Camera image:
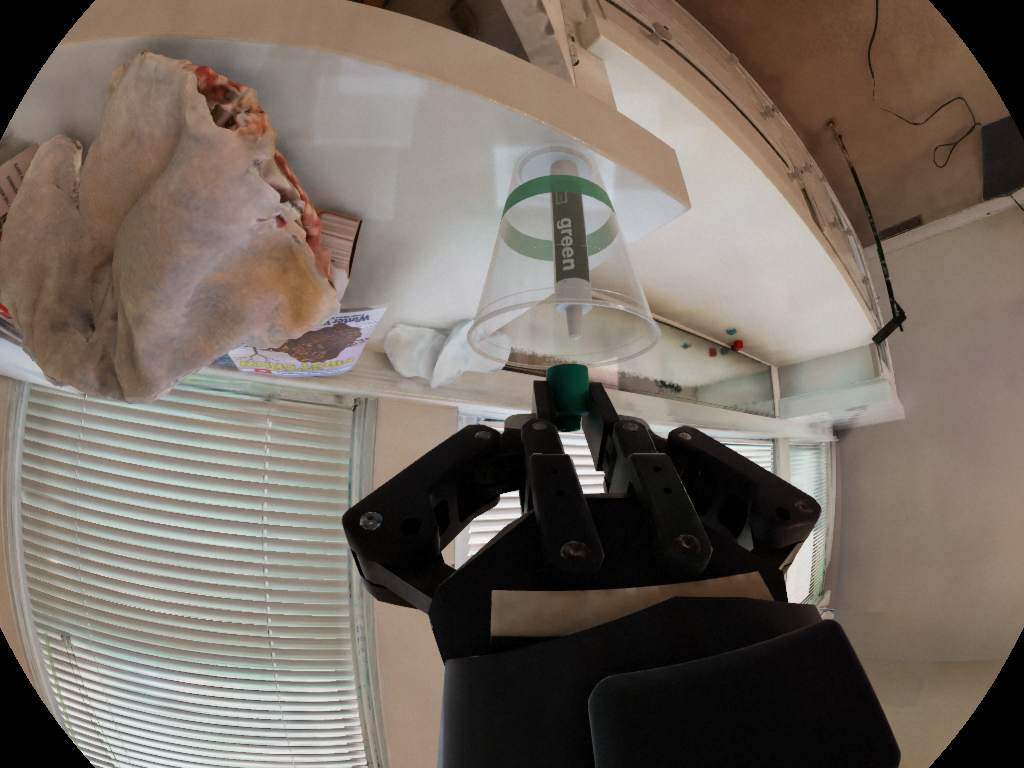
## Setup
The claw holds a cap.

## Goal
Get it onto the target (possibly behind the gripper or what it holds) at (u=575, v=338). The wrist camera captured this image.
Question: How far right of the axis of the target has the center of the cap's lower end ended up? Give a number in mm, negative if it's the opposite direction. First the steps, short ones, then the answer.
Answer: Leading end at (567, 368), target at (575, 338)
Gap along the axis ≈ 16.2 mm
Pushed straight on, it lands at (566, 334)
Its miss has a component of 8.8 px left
Scale that way ≈ 2.18 px/mm
Offset = 8.8 / 2.18 = 4.0 mm
=> -4.0

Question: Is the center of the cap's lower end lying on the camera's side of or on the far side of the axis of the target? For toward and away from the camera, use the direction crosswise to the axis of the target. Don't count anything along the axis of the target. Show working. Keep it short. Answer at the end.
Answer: Leading end at (567, 368), target at (575, 338)
Gap along the axis ≈ 16.2 mm
Pushed straight on, it lands at (566, 334)
Its miss has a component of 5.0 px towards the camera
Scale that way ≈ 0.76 px/mm
Offset = 5.0 / 0.76 = 6.6 mm
=> Camera's side

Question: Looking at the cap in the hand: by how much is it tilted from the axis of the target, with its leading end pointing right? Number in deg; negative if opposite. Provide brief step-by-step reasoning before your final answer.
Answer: Leading end at (567, 368)
20 mm back along its center line: (567, 413)
If it were straight, that would be at (567, 413)
The difference has a component of 0.1 px left
At about 2.34 px/mm, that's 0.1 / 2.34 = 0.0 mm
Its tail end leans asin(0.0 / 20) = 0° that way
=> 0

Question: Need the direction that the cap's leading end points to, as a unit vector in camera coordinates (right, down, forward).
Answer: [0.02, -0.97, 0.25]

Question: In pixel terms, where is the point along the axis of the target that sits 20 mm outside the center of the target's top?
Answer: (576, 380)
